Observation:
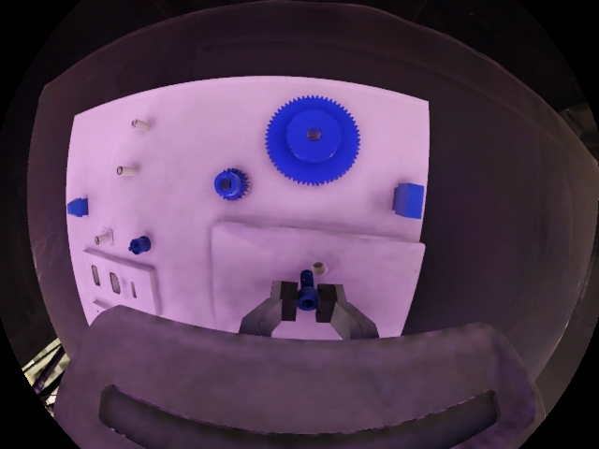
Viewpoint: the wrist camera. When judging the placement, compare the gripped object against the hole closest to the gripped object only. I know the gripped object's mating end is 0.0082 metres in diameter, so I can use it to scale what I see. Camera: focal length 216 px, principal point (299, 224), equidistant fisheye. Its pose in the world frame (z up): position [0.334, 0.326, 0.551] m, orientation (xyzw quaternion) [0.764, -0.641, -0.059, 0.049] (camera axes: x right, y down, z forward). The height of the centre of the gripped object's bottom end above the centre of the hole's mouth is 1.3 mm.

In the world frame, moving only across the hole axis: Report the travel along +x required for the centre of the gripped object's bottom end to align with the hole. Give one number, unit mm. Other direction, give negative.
5
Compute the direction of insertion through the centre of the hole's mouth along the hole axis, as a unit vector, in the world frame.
[0.00, 0.00, -1.00]
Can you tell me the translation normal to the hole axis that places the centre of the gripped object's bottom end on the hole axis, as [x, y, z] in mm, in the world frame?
[4.8, -7.3, 0.0]
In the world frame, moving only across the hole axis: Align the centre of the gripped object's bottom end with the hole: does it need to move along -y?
yes
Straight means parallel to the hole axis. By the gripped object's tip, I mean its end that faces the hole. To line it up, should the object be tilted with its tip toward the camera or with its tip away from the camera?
Tilt it 16° with its tip away from the camera.
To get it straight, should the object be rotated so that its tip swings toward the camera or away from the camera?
Away from the camera
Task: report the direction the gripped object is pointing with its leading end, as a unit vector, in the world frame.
[0.26, 0.06, -0.96]
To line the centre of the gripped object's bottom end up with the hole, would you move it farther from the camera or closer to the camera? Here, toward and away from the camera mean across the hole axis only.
closer
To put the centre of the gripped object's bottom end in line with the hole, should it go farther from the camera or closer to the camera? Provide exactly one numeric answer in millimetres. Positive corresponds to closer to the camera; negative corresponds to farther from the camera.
3
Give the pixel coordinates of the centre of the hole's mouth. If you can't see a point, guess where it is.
(318, 268)
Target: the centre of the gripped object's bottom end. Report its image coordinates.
(306, 274)
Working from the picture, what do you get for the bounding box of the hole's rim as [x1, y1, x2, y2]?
[312, 262, 325, 274]
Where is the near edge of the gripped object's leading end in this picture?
(306, 269)
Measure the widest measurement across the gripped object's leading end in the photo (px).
13
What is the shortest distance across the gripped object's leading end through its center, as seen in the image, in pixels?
10
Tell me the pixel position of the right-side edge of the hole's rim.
(325, 267)
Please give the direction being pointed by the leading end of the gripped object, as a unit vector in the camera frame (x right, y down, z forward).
[0.01, -0.41, 0.91]
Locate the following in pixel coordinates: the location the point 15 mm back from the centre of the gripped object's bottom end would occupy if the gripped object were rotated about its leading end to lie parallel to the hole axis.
(306, 283)
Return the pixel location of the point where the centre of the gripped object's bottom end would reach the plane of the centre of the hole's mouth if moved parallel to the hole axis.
(306, 273)
